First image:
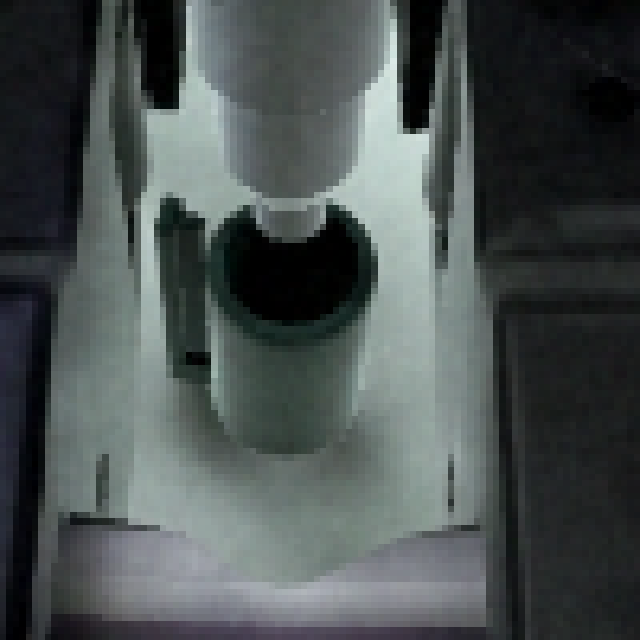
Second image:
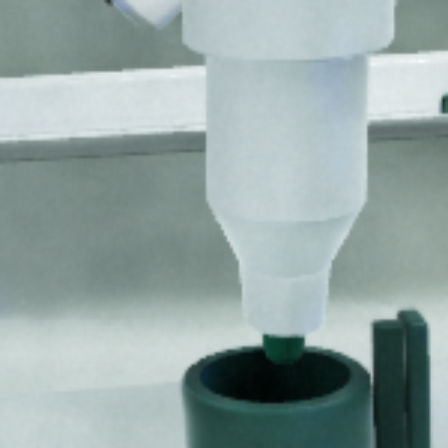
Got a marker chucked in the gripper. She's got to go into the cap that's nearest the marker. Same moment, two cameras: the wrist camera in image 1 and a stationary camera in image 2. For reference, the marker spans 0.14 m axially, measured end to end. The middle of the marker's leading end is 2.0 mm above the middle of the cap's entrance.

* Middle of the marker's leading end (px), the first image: x=289, y=236
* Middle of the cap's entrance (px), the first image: x=291, y=263
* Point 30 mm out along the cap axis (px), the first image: x=293, y=97
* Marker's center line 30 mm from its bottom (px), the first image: x=290, y=39
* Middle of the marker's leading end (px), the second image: x=283, y=361
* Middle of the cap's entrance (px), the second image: x=274, y=375
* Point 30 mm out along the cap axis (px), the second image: x=264, y=55
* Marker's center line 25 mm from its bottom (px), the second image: x=286, y=96
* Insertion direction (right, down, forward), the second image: [0.07, 0.97, 0.22]
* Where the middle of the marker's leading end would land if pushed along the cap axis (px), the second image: x=284, y=382
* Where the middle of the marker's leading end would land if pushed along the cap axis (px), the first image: x=289, y=246
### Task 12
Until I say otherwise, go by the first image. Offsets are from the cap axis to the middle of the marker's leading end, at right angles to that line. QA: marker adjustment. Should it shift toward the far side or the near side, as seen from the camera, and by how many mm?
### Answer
Near side, 2.0 mm
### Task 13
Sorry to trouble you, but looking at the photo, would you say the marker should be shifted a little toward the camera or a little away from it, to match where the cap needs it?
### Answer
toward
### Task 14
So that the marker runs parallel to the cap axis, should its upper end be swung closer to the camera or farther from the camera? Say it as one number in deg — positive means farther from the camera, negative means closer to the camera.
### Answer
-5.4
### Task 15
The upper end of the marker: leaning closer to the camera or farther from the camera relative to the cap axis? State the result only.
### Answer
Farther
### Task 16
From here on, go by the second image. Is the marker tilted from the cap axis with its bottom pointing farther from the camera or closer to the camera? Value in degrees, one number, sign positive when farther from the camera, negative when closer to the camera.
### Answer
5.1
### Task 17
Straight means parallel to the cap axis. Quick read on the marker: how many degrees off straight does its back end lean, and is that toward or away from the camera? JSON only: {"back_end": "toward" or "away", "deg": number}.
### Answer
{"back_end": "toward", "deg": 5.1}
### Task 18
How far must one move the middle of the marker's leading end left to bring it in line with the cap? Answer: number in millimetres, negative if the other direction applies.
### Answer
0.9
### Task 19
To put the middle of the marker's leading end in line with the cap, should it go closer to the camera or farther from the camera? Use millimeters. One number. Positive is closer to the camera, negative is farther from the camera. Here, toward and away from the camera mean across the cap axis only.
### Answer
-1.8
